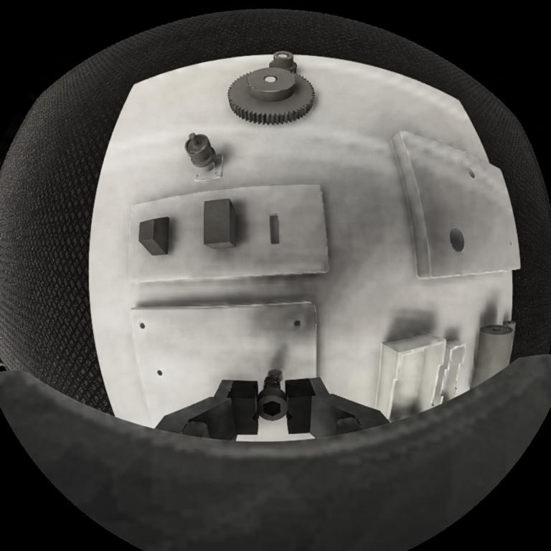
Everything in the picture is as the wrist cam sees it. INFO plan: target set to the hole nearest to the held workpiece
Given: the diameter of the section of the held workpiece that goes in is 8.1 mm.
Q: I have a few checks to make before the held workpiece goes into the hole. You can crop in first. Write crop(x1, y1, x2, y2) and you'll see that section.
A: crop(230, 360, 330, 460)
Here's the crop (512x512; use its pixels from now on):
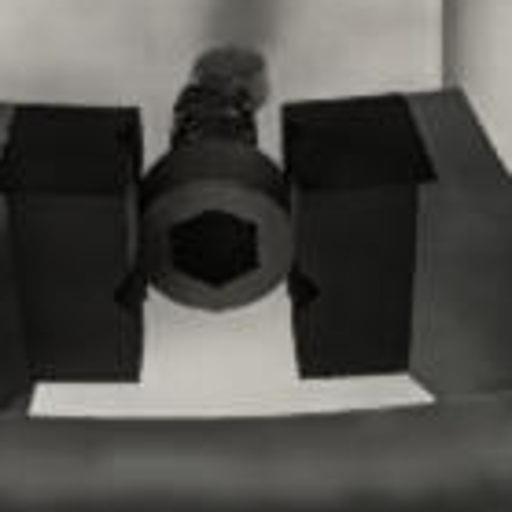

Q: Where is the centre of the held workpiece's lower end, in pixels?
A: (214, 109)

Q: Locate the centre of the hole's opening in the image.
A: (230, 83)

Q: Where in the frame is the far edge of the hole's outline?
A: (230, 120)

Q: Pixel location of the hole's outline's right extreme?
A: (272, 83)

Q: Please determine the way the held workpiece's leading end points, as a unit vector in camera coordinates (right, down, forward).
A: [-0.02, 0.10, 1.00]

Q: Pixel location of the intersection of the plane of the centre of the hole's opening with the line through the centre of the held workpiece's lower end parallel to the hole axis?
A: (214, 83)

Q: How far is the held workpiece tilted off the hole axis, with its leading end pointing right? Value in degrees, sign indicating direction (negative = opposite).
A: 0

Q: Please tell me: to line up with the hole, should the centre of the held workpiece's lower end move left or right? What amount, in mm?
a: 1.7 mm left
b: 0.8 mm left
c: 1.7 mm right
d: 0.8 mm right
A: c

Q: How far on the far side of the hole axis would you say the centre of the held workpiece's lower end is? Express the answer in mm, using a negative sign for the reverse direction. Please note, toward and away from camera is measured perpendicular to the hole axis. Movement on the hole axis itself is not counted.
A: -0.1

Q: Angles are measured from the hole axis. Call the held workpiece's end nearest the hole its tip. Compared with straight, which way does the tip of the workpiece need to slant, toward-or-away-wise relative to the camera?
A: Toward the camera

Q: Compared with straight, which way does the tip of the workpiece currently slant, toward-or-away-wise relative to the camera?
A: Away from the camera

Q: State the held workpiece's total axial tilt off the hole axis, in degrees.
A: 4 degrees
